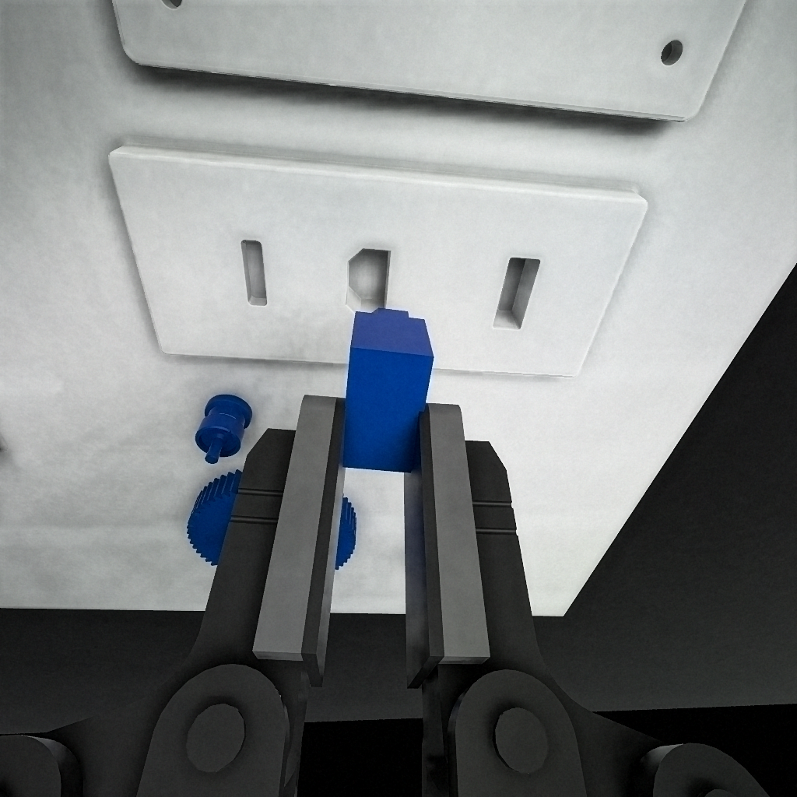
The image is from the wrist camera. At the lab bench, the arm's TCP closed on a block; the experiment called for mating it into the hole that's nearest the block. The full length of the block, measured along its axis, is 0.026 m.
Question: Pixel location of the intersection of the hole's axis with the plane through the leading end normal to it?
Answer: (364, 348)

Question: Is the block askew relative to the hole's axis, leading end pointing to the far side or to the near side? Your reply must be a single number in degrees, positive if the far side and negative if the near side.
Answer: 11

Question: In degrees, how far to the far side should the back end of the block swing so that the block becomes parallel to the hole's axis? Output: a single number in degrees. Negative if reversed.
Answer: 11

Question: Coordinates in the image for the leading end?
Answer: (382, 348)

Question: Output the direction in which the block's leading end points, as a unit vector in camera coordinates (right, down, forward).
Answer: [-0.03, -0.48, 0.88]

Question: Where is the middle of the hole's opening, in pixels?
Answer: (367, 286)

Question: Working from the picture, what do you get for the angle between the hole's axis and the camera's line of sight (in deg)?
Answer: 26

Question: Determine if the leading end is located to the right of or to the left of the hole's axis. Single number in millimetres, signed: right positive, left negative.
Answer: 4

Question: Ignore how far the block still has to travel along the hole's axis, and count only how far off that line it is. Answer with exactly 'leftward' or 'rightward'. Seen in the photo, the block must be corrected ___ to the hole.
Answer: leftward

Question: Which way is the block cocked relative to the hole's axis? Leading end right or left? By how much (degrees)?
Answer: 0°

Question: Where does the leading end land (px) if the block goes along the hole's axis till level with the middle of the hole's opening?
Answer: (382, 286)
